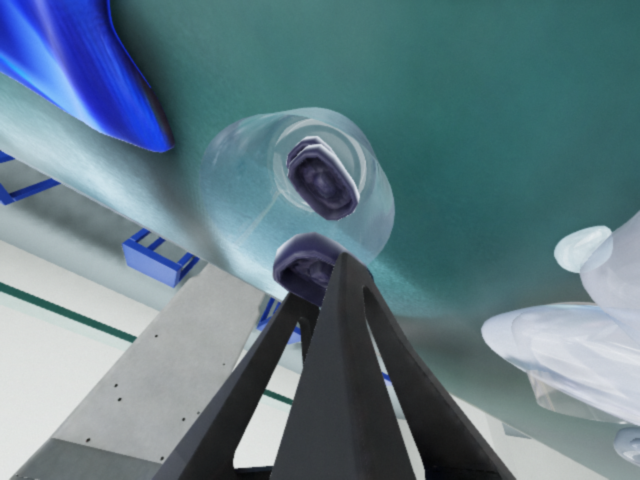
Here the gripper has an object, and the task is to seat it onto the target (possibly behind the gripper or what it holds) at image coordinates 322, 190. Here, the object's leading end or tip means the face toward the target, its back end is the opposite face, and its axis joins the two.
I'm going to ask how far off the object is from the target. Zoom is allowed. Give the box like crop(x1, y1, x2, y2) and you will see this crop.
crop(220, 140, 430, 350)
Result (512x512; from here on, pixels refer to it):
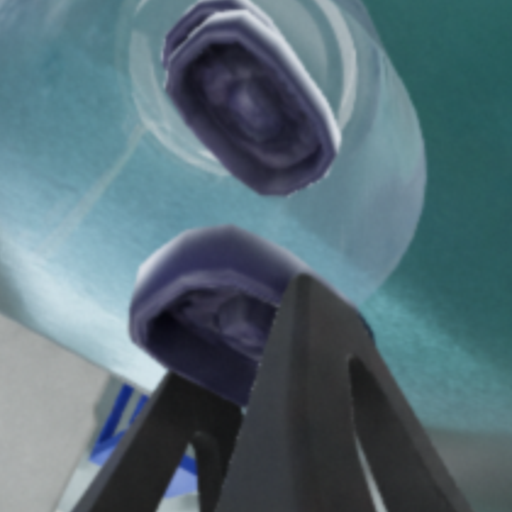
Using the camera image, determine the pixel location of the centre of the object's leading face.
(259, 305)
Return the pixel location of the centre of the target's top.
(249, 124)
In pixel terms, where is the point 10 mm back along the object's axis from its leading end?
(258, 347)
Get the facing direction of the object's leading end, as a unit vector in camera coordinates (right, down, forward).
[0.03, -0.69, 0.72]
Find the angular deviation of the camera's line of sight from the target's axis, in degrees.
31.8°
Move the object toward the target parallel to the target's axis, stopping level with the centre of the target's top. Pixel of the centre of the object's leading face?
(296, 174)
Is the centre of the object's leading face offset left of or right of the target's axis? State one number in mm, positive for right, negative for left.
16.1
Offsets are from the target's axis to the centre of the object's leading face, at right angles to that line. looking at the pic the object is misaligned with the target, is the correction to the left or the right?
to the left
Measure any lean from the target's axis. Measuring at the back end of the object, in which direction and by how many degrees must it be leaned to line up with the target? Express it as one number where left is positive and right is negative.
+11.5°
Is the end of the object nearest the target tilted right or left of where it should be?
left
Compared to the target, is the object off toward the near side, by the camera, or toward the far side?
Toward the far side, 9.7 mm.
